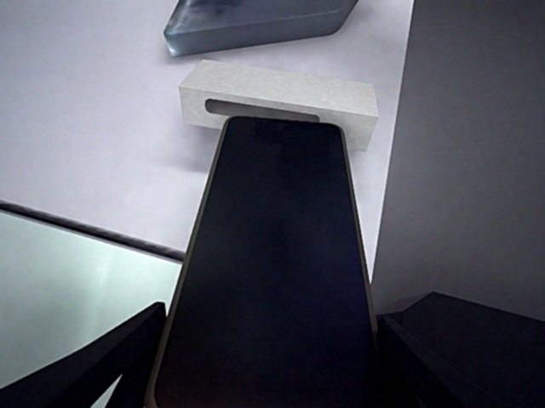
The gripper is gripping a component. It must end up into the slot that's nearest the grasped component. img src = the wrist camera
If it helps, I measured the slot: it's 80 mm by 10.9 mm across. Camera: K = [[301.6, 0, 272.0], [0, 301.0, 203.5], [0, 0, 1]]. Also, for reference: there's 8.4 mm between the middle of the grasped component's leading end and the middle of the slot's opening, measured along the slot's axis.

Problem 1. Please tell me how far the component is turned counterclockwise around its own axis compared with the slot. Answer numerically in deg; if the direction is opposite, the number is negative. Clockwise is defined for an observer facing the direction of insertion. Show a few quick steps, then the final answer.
Across its leading end, its midline runs from [233, 118] to [335, 126]
Matched to the slot, that would run from [233, 117] to [335, 127]
So it's rolled about 1° counterclockwise
=> +1
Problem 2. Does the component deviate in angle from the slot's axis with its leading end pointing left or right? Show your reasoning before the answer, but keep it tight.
Leading end at [284, 122]
50 mm back along its center line: [281, 173]
If it were straight, that would be at [272, 168]
The difference has a component of 10.5 px right
At about 1.83 px/mm, that's 10.5 / 1.83 = 5.7 mm
Its rear end leans asin(5.7 / 50) = 7° that way, so its leading end points left
=> left
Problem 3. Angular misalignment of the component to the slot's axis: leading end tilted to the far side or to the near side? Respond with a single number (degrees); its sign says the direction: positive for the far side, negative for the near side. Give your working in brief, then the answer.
If it were straight, the component would be seen about 30° from end-on
It's seen about 33° from end-on
Its rear end leans 33 - 30 = 3° to the far side, so its leading end points to the near side
=> -3
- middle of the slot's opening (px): [261, 114]
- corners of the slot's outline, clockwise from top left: [204, 97], [321, 115], [318, 130], [205, 112]
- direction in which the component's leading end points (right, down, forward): [0.06, -0.74, 0.67]
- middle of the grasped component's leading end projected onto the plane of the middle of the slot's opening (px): [286, 116]
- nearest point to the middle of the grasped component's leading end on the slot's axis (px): [259, 120]
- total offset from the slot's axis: 16.8 mm
